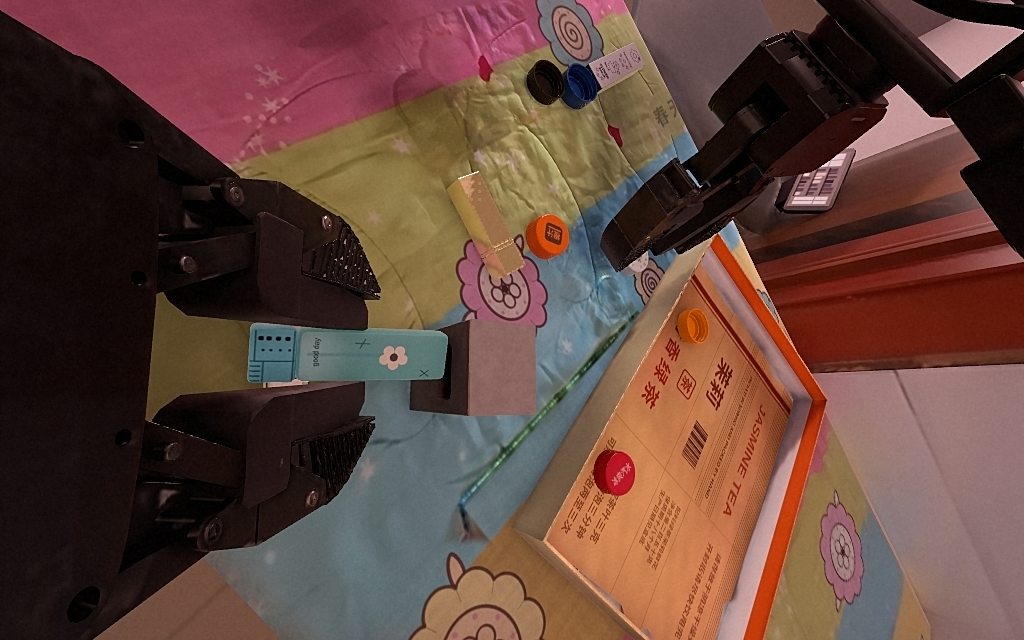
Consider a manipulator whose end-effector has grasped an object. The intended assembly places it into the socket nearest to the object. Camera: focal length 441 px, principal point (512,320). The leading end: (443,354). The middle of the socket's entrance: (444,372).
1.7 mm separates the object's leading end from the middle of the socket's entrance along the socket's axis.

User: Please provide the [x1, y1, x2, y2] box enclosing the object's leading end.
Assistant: [437, 330, 450, 379]
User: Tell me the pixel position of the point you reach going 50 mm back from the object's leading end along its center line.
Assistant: (334,353)
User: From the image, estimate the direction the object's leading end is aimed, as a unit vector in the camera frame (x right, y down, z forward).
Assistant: [0.86, 0.05, 0.51]
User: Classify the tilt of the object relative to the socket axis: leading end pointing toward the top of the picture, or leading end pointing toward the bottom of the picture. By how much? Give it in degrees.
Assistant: up, 2.3°
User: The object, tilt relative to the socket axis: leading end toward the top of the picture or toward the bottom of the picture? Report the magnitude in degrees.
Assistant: up, 2.3°
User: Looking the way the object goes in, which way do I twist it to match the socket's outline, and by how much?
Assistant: Counterclockwise, 18.9°
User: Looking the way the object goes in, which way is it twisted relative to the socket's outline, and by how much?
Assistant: Clockwise, 18.9°
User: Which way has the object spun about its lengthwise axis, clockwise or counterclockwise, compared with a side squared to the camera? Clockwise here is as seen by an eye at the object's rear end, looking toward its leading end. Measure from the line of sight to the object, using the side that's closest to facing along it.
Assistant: clockwise
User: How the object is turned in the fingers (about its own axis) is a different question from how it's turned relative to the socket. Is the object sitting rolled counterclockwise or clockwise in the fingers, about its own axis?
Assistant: clockwise
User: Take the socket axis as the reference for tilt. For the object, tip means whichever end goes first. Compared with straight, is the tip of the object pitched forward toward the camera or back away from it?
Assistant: The tip is pitched forward toward the camera.
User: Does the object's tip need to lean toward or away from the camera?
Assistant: It needs to lean away from the camera.
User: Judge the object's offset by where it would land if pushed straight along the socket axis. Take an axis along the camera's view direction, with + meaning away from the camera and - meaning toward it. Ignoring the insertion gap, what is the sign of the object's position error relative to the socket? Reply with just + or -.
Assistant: -
